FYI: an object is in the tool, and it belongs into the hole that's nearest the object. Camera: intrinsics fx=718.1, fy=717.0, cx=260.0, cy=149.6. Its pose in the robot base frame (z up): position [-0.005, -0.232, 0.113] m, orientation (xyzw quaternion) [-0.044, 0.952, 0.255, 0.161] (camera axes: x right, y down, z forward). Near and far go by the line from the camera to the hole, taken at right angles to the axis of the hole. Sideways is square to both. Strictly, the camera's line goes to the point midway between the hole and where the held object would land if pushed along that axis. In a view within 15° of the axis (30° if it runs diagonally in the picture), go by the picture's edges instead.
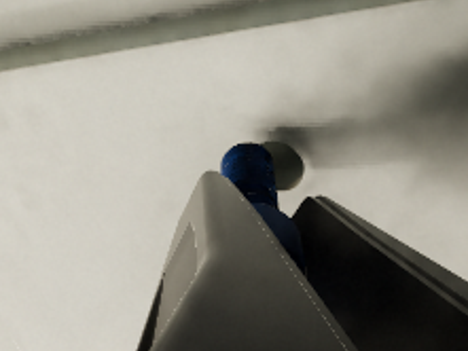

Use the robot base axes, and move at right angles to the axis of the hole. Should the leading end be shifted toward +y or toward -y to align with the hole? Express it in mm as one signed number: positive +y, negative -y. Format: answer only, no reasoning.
+1.9
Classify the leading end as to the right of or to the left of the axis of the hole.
Left
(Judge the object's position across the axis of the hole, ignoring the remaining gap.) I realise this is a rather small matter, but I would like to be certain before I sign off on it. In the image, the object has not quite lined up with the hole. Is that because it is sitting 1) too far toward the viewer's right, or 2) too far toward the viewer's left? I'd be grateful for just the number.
2
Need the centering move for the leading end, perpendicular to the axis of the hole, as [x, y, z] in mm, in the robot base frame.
[-3.7, 1.9, 0.0]
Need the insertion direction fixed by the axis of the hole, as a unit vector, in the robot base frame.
[0.00, 0.00, -1.00]
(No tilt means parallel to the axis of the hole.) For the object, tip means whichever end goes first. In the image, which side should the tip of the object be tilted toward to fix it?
Right
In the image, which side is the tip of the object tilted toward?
Left
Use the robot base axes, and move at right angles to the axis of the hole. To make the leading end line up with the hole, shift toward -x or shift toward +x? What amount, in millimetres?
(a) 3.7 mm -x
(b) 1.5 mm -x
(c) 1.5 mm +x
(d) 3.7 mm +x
a
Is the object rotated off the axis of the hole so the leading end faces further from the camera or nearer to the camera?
Further
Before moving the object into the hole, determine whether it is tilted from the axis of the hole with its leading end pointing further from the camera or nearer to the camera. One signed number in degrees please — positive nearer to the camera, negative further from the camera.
-11.7
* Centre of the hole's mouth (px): (276, 166)
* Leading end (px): (246, 163)
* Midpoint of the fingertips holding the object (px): (249, 204)
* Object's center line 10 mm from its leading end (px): (249, 198)
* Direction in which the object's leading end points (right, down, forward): [-0.05, -0.48, 0.87]
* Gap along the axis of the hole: 3.7 mm
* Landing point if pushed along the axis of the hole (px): (254, 152)
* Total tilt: 22.0°
